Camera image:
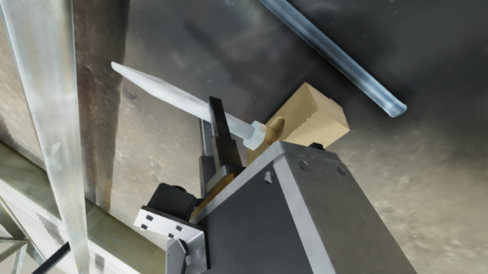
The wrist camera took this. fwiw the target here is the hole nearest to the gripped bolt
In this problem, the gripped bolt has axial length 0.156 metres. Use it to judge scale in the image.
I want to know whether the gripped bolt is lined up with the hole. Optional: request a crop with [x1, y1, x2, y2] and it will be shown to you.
[130, 20, 330, 220]
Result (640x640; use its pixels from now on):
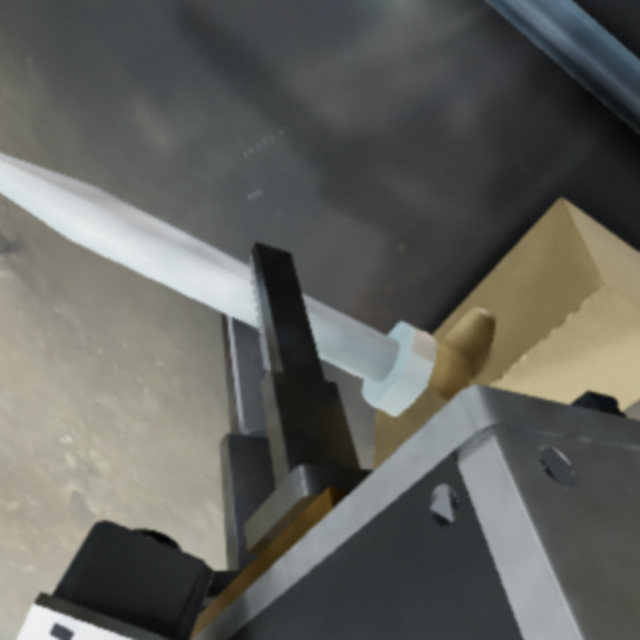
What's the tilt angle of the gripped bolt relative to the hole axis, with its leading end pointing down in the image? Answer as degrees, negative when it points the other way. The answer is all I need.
-1
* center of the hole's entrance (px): [459, 354]
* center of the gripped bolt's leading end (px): [413, 375]
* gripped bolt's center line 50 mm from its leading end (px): [291, 315]
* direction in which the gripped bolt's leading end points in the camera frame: [0.85, 0.41, 0.33]
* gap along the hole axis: 12 mm
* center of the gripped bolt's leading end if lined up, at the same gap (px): [433, 339]
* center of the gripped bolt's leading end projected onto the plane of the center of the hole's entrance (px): [440, 389]
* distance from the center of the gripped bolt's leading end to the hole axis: 15 mm
